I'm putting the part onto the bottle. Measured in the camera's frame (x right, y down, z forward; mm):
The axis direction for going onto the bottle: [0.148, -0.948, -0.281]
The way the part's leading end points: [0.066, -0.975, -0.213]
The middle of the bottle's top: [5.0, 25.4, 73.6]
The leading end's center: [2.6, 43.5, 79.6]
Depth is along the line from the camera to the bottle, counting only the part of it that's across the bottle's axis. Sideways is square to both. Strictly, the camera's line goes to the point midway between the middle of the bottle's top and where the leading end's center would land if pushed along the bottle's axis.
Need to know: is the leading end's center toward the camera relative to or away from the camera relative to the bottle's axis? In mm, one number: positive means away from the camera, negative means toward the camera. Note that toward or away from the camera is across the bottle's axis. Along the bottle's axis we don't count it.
0.6

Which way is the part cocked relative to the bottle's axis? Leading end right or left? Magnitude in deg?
left, 5°

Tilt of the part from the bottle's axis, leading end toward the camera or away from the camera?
away
